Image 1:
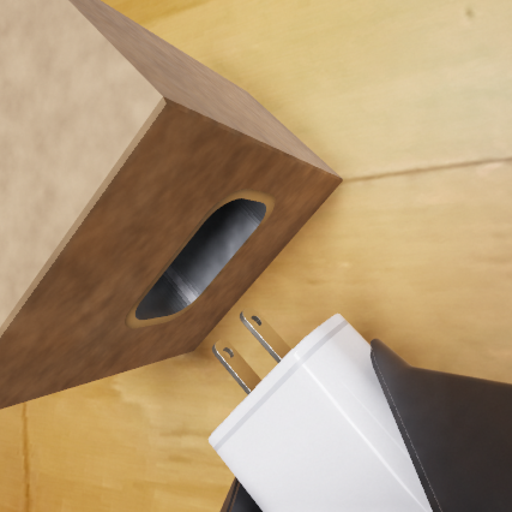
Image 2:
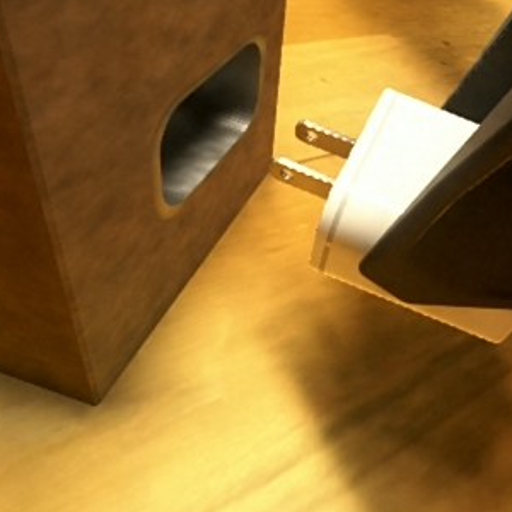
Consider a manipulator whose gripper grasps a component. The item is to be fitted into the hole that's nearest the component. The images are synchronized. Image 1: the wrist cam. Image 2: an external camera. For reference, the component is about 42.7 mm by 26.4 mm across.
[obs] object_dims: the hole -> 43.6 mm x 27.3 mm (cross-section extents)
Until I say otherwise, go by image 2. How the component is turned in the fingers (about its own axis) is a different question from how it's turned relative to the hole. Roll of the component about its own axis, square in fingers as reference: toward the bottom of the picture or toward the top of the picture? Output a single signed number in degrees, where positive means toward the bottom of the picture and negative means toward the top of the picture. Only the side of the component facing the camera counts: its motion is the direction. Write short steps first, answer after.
Across its leading end, its midline runs from (269, 167) to (297, 125)
Square in the fingers, that would run from (270, 161) to (296, 131)
So it's rolled about 16° toward the bottom of the picture
So: 16
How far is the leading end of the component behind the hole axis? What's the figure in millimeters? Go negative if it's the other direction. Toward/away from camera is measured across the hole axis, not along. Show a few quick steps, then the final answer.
Image 2: leading end at (283, 145), hole at (217, 119)
Image 1: leading end at (230, 326), hole at (202, 261)
Let g be the gap along the axis, d the offset away from image 2's camera, and s the offset downward in image 2
s ≈ 1.0 mm
In image 2 it looks 15.0 mm out along the axis: 0.92 g + 0.38 d = 15.0
In image 1 it looks -5.3 mm across the axis (right is positive): 0.96 d - 0.28 s = -5.3
Solving: g = 18.5 mm, d = -5.2 mm
So: -5.2
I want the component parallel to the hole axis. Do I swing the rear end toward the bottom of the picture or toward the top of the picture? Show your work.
Leading end at (283, 145)
20 mm back along its center line: (366, 179)
If it were straight, that would be at (368, 173)
The difference has a component of 6.0 px toward the bottom of the picture
At about 4.52 px/mm, that's 6.0 / 4.52 = 1.3 mm
Its rear end leans asin(1.3 / 20) = 4° that way, so its leading end points toward the top of the picture
So: Up
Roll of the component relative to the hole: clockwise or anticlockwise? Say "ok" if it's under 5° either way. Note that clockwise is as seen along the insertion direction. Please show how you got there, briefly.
Across its leading end, its midline runs from (269, 167) to (297, 125)
Matched to the hole, that would run from (269, 164) to (296, 128)
So it's rolled about 9° anticlockwise
So: Anticlockwise
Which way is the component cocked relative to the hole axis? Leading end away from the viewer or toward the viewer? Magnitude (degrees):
Toward, 2°
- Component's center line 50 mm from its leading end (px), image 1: (376, 495)
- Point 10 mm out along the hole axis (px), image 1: (225, 288)
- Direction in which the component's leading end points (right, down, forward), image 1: [-0.66, -0.69, 0.30]
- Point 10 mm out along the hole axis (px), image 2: (257, 132)
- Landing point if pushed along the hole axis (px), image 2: (206, 120)
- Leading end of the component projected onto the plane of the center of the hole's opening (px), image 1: (187, 274)
